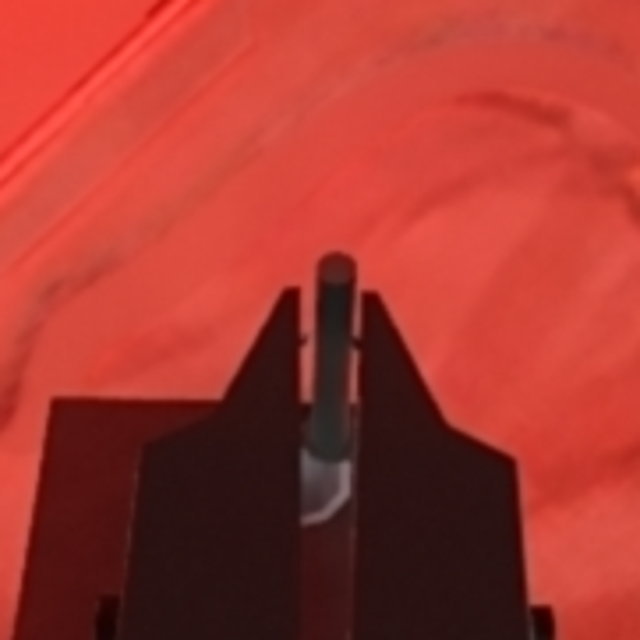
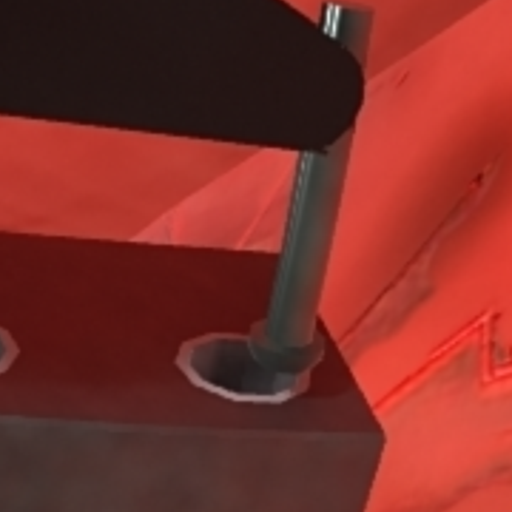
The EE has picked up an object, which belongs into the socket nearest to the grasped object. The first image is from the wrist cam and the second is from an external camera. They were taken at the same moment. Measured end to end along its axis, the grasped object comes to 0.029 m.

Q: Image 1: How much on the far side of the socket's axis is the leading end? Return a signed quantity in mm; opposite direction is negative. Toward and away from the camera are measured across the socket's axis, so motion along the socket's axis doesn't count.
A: 2.0

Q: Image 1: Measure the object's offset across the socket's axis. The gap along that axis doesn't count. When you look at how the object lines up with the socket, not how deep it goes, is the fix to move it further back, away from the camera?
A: No
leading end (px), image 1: (328, 448)
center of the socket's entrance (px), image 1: (294, 478)
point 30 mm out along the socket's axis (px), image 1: (295, 291)
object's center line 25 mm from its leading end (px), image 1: (335, 293)
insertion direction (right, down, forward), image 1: [-0.06, 0.73, 0.68]
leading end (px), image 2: (281, 362)
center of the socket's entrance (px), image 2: (243, 365)
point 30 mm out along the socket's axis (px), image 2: (305, 7)
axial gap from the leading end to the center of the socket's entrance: 2.3 mm
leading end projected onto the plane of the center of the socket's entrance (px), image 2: (276, 387)
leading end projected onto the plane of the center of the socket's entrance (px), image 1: (328, 461)
